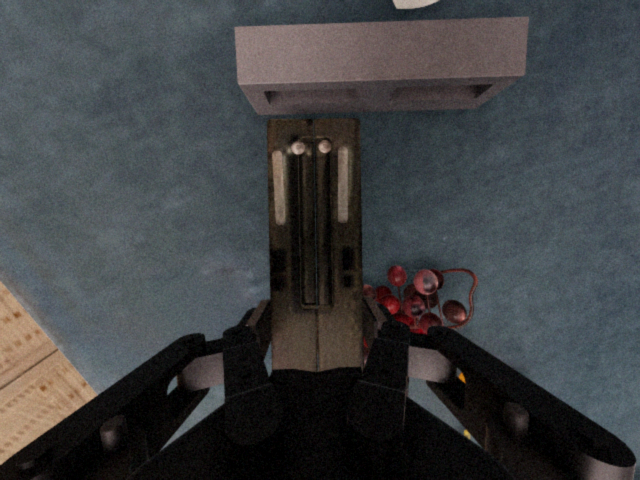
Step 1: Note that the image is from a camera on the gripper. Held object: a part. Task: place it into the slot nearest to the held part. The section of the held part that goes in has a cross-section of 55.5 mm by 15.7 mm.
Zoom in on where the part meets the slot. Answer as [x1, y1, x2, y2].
[110, 60, 500, 450]
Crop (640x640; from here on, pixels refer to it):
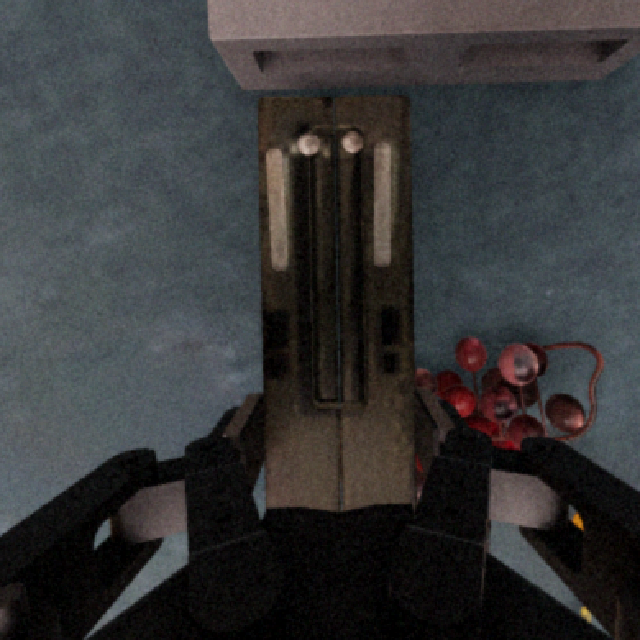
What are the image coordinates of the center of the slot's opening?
[331, 60]
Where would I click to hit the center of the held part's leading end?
[334, 105]
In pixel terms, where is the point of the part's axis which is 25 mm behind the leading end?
[335, 171]
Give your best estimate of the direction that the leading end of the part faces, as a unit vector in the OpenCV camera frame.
[-0.02, -1.00, -0.01]
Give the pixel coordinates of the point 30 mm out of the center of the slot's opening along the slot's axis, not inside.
[333, 143]
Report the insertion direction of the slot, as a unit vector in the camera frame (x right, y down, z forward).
[-0.02, -0.99, -0.11]
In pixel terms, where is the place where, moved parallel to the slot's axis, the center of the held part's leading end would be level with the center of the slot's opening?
[333, 60]
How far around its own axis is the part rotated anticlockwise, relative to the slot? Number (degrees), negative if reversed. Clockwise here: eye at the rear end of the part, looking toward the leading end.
-1.4
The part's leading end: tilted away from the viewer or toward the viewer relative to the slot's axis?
Away
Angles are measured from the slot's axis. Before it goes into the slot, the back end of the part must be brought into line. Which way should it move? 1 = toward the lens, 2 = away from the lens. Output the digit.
2
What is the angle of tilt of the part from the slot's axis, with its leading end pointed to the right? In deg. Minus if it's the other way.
+0.4
